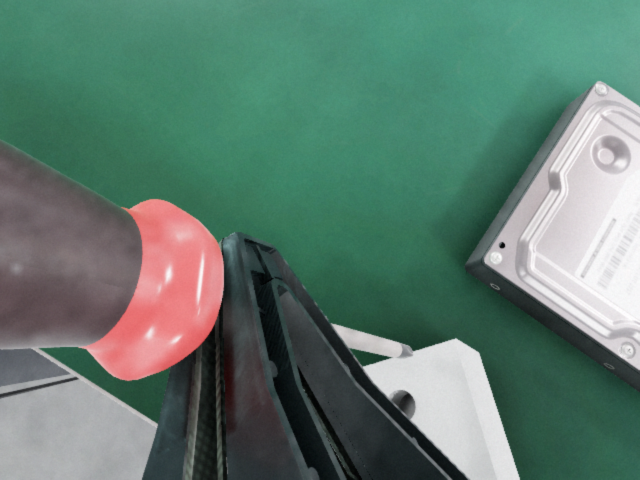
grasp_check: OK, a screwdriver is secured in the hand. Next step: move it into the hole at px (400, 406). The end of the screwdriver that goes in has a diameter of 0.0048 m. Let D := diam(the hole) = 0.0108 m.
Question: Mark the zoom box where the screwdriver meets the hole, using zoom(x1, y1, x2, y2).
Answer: zoom(330, 230, 560, 460)
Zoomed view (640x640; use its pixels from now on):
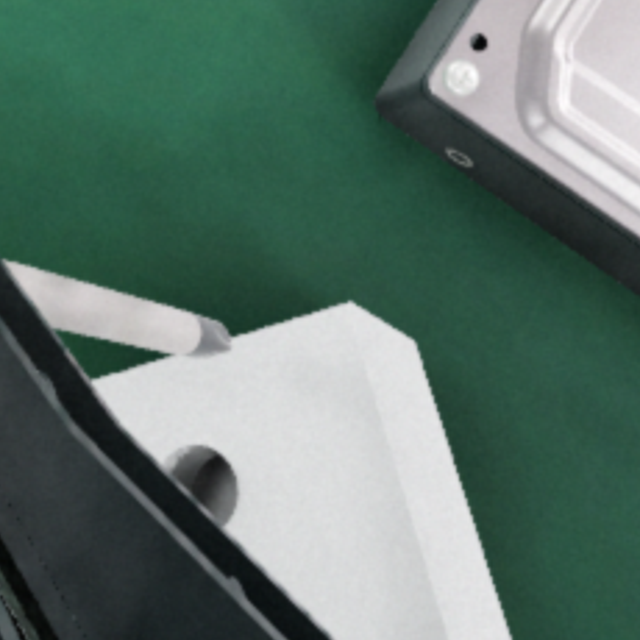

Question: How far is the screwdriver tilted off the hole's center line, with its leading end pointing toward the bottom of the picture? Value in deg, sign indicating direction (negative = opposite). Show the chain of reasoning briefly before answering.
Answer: Leading end at [227, 344]
30 mm back along its center line: [117, 314]
If it were straight, that would be at [128, 303]
The difference has a component of 13.0 px toward the bottom of the picture
At about 10.11 px/mm, that's 13.0 / 10.11 = 1.3 mm
Its back end leans asin(1.3 / 30) = 2° that way, so its leading end points toward the top of the picture
Final answer: -2

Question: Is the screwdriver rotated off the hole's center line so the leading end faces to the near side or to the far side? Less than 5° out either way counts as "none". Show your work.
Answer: If it were straight, the screwdriver would be seen about 20° from end-on
It's seen about 22° from end-on
Its back end leans 22 - 20 = 2° to the far side, so its leading end points to the near side
Final answer: none

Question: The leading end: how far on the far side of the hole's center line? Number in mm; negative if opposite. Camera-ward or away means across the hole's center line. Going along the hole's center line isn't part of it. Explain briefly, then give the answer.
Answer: Leading end at [227, 344], hole at [196, 490]
Gap along the axis ≈ 12.2 mm
Pushed straight in, it lands at [260, 358]
Its miss has a component of 33.5 px to the near side
Scale that way ≈ 7.86 px/mm
Offset = 33.5 / 7.86 = 4.3 mm
Final answer: -4.3
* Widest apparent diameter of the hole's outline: 92 px
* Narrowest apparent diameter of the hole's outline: 83 px
